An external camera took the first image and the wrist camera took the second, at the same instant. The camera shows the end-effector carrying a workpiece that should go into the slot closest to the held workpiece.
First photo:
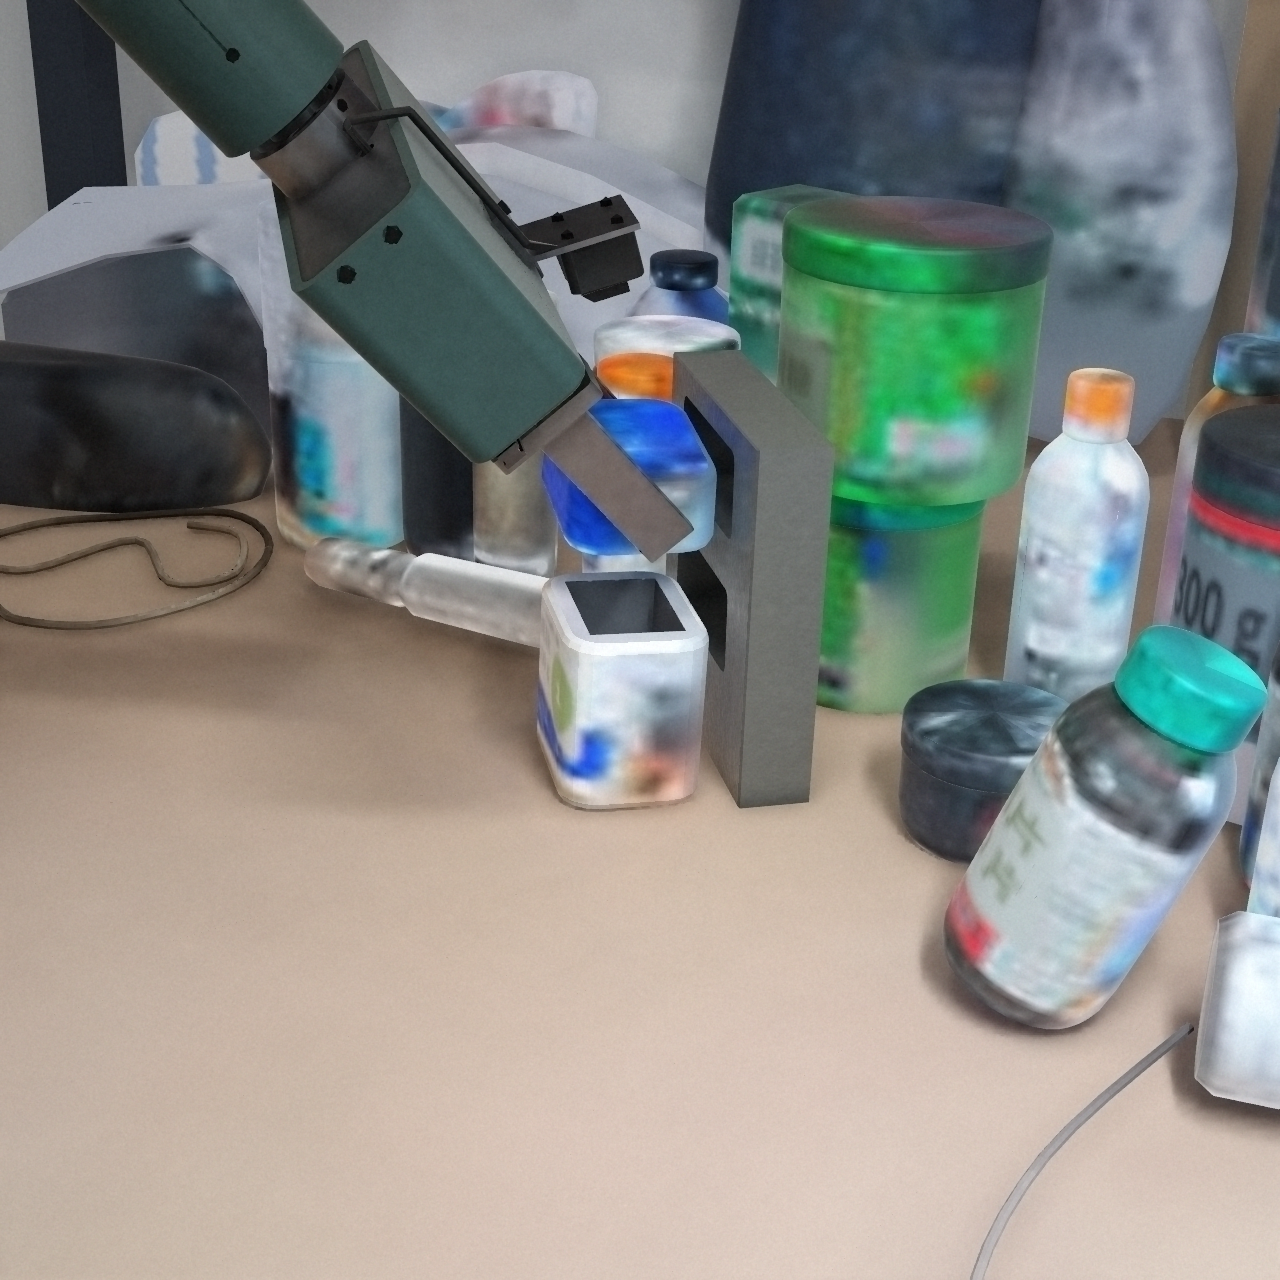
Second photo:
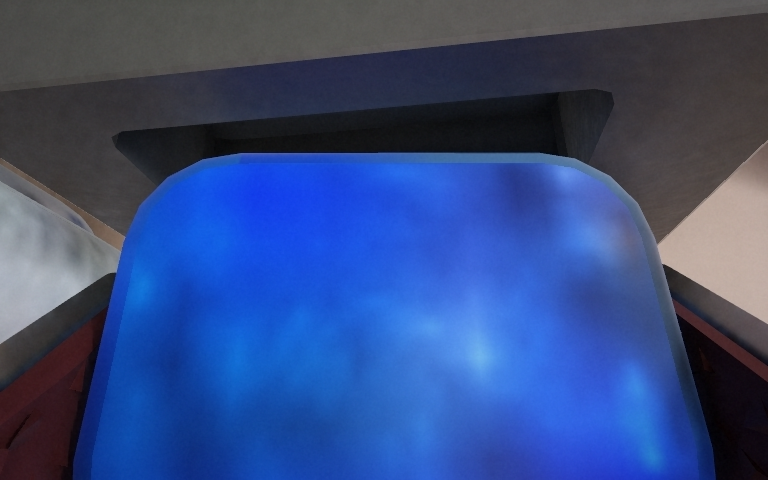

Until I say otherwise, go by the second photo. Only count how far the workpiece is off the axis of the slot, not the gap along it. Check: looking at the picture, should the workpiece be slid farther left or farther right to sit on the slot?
Farther left
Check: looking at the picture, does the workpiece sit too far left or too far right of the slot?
Too far right
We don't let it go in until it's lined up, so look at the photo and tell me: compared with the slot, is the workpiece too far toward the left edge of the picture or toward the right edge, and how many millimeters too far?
Toward the right edge, 4 mm
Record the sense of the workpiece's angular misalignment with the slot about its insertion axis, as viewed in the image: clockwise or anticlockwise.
clockwise
